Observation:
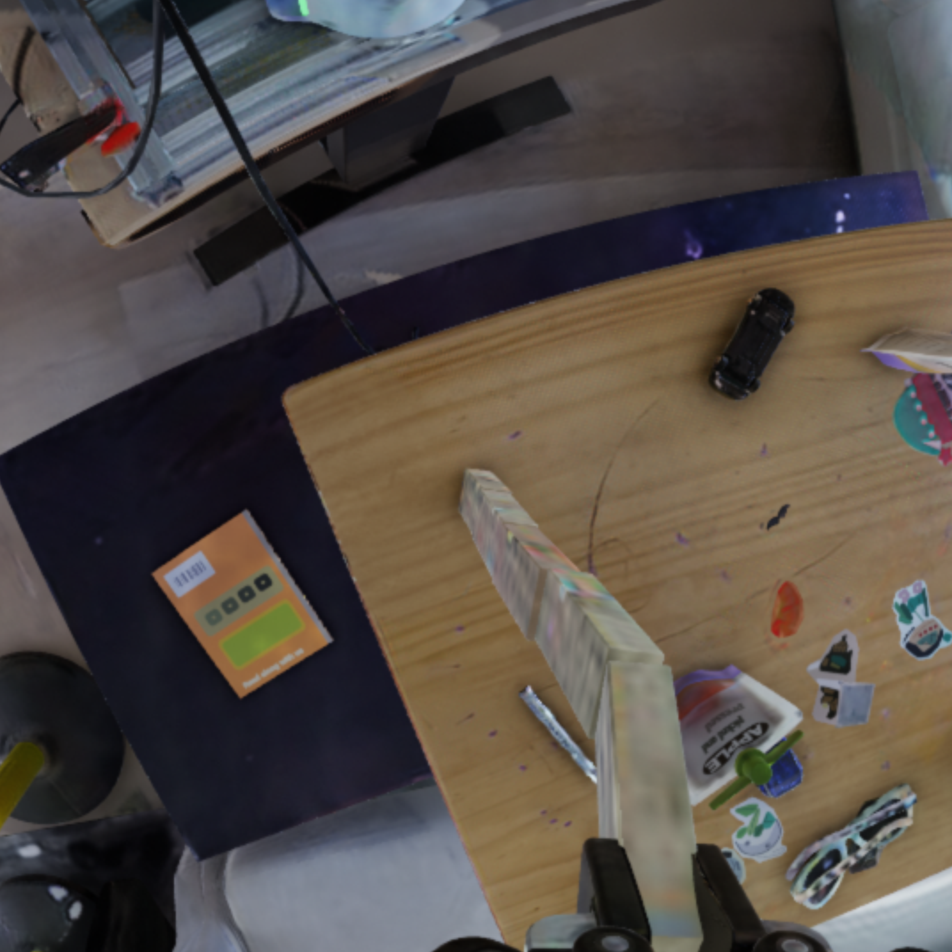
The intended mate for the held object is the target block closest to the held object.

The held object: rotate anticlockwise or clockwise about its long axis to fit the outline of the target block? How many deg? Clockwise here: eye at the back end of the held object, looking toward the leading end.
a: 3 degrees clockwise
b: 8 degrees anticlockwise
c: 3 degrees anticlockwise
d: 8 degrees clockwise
d

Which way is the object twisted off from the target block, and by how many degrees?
Counterclockwise, 8°

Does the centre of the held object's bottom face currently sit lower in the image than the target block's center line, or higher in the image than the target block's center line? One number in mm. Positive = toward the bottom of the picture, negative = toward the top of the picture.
-2

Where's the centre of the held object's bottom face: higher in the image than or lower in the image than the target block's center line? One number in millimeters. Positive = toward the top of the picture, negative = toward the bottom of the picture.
2

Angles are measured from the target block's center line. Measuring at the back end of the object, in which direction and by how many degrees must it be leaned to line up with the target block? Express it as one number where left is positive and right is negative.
-11°

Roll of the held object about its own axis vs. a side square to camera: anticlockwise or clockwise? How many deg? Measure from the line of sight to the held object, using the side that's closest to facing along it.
Clockwise, 12 degrees

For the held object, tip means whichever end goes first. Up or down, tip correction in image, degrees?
Down 17°

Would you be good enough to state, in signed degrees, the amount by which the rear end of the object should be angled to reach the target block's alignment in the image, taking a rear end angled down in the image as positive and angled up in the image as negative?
-17°

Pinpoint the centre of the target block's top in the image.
[626, 697]

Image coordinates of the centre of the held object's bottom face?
[631, 702]

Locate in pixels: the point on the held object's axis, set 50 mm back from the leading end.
[645, 866]

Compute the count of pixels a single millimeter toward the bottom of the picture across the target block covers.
3.7

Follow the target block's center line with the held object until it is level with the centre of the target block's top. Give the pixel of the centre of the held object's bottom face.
[623, 690]
